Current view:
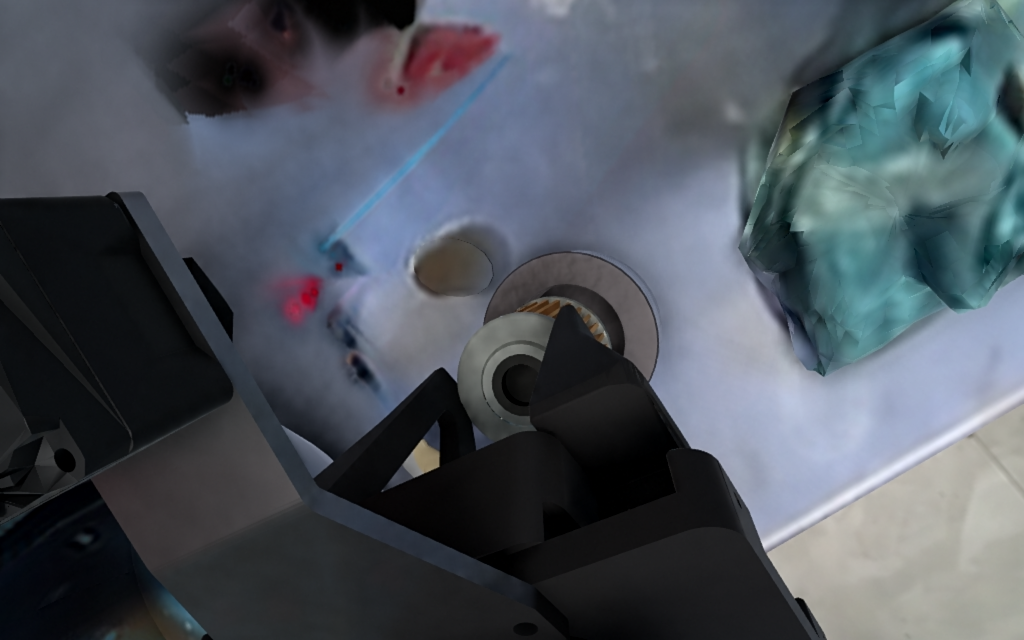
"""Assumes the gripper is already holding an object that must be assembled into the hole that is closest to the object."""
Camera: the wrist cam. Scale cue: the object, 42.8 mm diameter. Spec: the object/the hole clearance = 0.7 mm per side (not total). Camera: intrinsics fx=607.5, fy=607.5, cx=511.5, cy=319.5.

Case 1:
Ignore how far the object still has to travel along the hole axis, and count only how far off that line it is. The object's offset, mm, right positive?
-3.4 mm
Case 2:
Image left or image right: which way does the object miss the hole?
Image left
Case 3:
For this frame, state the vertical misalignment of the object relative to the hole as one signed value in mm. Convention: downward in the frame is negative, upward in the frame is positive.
-3.5 mm
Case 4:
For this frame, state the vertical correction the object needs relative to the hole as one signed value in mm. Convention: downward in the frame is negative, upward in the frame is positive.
+3.5 mm
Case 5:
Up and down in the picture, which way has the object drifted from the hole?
Down
